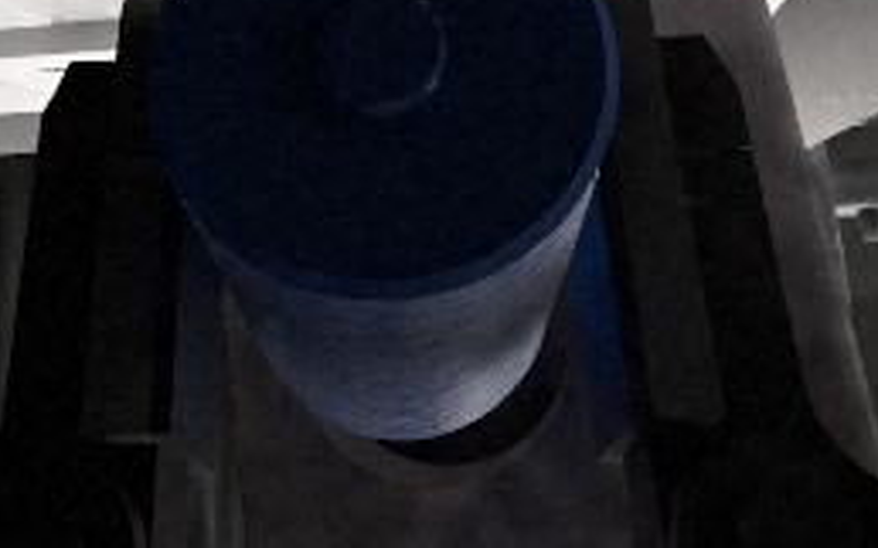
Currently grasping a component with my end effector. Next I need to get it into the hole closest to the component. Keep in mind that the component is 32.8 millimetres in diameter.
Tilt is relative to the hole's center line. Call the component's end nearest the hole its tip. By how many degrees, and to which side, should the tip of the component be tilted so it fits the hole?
6° to the right
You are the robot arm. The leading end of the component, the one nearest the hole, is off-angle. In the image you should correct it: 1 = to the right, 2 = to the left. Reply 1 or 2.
1
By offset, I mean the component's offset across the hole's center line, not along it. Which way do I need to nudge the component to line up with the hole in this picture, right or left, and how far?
Right, 1.3 mm
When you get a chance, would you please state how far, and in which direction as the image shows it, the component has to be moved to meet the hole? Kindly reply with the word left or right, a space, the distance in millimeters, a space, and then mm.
right 1.3 mm
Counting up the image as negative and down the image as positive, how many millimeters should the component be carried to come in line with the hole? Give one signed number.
+6.4 mm
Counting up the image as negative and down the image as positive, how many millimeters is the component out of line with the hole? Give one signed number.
-6.4 mm
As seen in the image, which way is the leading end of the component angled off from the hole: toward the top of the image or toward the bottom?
bottom
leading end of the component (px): (399, 278)
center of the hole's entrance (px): (427, 332)
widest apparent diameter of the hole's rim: 301 px
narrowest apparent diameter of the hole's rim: 279 px
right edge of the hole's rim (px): (571, 334)
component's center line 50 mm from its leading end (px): (384, 107)
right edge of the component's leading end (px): (550, 282)
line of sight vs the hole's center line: 7°
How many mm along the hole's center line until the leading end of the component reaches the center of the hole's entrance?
Can't tell exactly when looking along the axis: about 11 to 28 mm. A look from the side would settle it.
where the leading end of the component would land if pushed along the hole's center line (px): (415, 276)
